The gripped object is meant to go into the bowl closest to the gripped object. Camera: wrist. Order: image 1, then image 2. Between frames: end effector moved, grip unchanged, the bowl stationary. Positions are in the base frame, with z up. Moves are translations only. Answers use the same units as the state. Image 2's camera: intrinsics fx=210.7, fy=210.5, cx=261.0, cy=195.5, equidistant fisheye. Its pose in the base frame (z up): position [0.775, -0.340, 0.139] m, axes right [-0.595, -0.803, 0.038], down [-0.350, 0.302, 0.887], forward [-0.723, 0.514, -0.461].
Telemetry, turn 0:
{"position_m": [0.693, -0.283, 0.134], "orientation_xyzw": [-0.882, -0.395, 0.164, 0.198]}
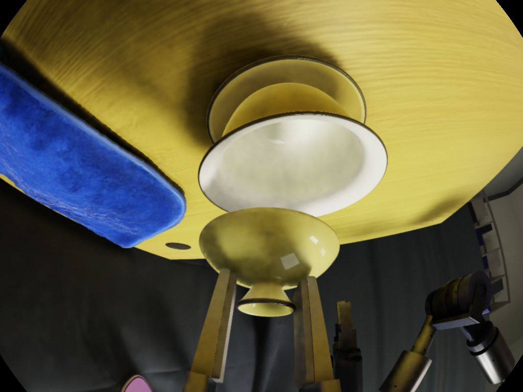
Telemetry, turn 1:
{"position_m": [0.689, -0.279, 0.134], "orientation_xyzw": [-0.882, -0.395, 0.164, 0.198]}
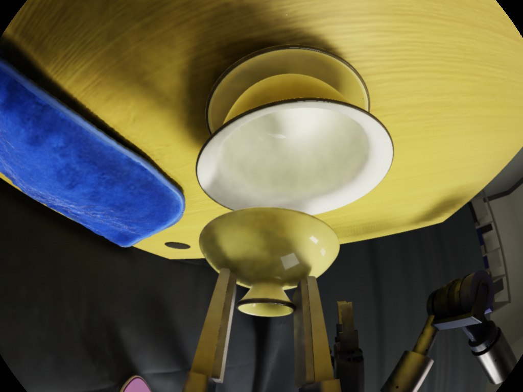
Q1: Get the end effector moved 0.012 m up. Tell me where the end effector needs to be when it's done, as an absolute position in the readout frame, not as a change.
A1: [0.689, -0.279, 0.146]
